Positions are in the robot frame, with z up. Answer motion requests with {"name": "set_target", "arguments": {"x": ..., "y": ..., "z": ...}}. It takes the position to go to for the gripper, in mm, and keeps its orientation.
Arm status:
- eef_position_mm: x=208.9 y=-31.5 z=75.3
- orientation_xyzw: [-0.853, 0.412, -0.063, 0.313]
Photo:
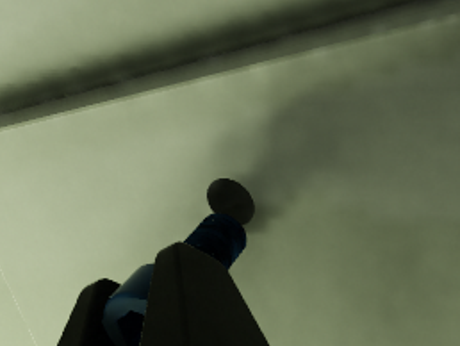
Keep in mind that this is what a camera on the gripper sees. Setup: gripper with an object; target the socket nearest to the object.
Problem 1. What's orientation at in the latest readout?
[-0.853, 0.412, -0.063, 0.313]
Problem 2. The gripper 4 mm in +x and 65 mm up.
{"name": "set_target", "arguments": {"x": 212.9, "y": -31.5, "z": 140.3}}
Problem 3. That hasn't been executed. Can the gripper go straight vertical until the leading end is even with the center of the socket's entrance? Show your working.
Now at x=208.9 y=-31.5 z=75.3
Move by x=0.0 y=0.0 z=-3.5
x: 208.9 + 0.0 = 208.9
y: -31.5 + 0.0 = -31.5
z: 75.3 - 3.5 = 71.8
Final answer: {"name": "set_target", "arguments": {"x": 208.9, "y": -31.5, "z": 71.8}}
